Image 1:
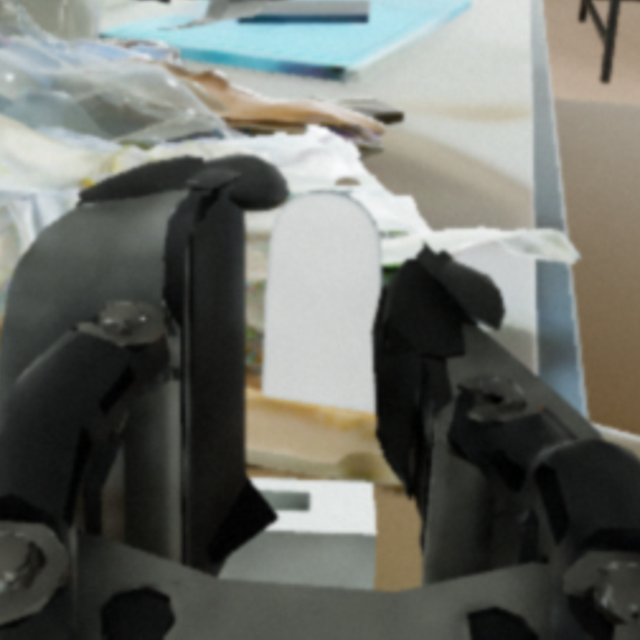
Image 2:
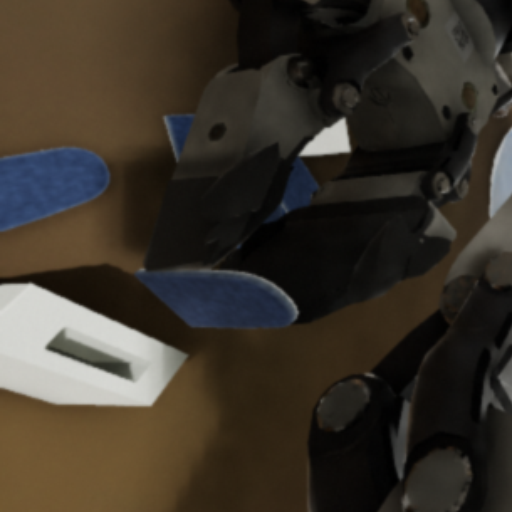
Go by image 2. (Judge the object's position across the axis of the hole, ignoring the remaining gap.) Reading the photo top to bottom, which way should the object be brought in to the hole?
Toward the bottom
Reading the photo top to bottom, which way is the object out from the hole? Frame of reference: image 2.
Toward the top
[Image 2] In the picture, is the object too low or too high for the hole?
It's too high in the picture.
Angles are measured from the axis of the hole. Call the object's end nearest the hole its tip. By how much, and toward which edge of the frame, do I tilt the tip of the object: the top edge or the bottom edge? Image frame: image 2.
2° toward the bottom edge
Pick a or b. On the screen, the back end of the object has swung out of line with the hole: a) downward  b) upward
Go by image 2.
a
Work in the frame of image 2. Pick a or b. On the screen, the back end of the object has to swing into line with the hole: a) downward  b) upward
b
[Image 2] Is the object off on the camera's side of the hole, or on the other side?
the camera's side
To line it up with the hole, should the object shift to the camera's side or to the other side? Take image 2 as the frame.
the other side
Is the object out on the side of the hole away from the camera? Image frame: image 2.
No
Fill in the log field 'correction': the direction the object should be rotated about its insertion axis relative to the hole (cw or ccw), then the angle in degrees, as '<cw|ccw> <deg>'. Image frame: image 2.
ccw 12
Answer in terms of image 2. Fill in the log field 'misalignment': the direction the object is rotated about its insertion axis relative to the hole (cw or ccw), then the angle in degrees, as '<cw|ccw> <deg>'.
cw 12
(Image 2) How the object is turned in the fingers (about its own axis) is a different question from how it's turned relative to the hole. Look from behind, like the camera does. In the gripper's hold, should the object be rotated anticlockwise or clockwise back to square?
It should be rotated anticlockwise by 12 degrees.
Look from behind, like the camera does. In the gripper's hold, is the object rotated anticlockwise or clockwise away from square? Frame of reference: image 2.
It's rotated clockwise by 12 degrees.
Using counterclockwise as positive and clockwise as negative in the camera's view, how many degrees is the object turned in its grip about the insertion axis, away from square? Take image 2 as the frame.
-12°
